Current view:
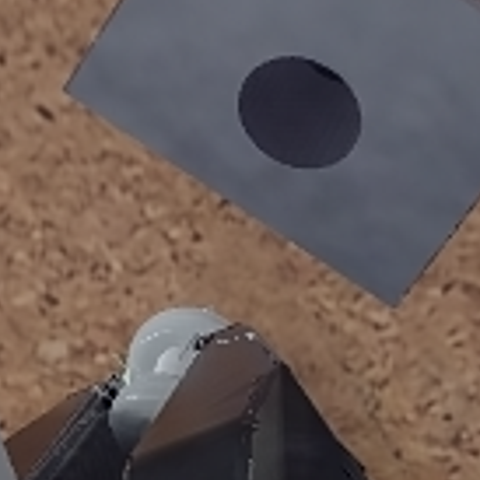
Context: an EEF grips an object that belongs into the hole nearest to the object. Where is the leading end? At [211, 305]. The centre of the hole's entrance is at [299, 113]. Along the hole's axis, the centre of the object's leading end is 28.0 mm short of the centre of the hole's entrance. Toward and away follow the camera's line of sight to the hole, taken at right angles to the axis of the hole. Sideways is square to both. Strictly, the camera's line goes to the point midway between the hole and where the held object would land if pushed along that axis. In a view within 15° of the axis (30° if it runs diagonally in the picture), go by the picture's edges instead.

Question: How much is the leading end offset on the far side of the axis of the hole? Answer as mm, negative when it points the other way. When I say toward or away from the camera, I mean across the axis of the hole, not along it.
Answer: -0.8
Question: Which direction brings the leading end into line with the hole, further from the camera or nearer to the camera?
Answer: further
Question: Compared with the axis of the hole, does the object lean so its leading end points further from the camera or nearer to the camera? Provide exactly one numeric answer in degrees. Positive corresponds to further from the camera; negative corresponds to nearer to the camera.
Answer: 17
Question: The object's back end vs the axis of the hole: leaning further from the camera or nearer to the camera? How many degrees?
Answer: nearer, 17°
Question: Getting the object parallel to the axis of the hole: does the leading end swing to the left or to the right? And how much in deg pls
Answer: right, 3°
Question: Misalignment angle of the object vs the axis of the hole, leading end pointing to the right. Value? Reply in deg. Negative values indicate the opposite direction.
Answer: -3
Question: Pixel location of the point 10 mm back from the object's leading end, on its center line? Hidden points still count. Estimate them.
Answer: [192, 354]
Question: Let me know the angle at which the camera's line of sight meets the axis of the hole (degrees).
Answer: 33°
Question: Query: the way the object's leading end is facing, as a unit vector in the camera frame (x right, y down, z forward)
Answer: [0.01, -0.31, 0.95]
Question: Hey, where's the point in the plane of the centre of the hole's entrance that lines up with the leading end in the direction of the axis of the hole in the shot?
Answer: [320, 115]
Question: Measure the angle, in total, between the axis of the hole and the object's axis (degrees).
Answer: 17°
